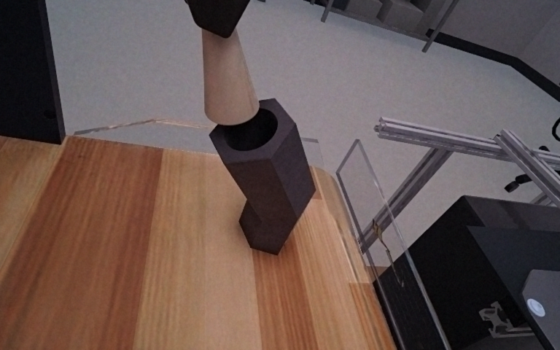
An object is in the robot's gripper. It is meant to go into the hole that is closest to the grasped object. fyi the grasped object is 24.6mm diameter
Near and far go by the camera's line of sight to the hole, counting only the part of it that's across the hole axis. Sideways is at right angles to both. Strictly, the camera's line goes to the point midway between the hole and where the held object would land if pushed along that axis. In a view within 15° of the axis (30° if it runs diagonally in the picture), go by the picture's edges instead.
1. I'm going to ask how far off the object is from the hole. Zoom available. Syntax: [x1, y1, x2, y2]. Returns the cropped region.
[100, 0, 300, 200]
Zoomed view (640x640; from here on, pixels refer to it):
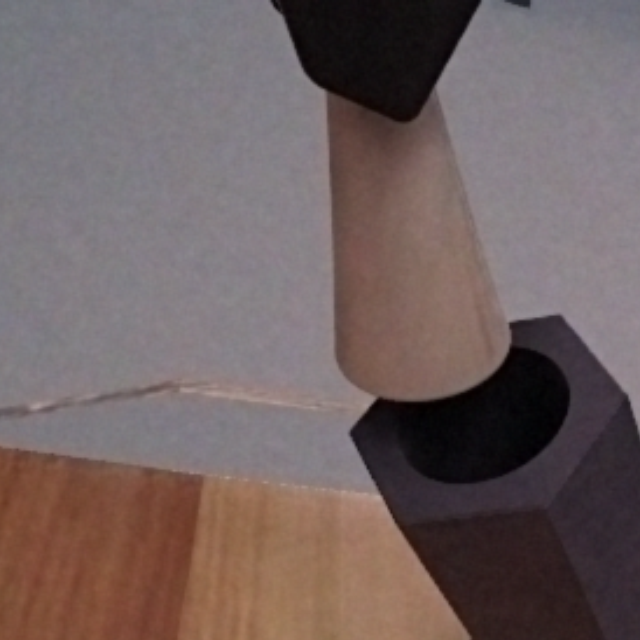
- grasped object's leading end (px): (424, 346)
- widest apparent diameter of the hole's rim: 181 px
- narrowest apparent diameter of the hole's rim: 125 px
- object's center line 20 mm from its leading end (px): (402, 219)
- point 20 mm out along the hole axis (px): (431, 305)
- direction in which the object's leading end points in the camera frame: [0.02, 0.65, 0.76]
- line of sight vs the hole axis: 47 deg
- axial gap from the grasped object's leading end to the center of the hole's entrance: 6.4 mm
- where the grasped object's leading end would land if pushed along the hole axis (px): (439, 378)
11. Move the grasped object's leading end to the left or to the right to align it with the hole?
right
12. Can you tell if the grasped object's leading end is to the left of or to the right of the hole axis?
left
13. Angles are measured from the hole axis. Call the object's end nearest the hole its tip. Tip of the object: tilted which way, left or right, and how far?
14° to the left
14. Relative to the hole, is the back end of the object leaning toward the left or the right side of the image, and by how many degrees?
Toward the right side, 14 degrees
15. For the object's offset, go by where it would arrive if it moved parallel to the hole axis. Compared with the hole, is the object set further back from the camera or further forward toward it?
Further back
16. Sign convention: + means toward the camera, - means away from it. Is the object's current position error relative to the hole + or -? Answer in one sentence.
The error is -.
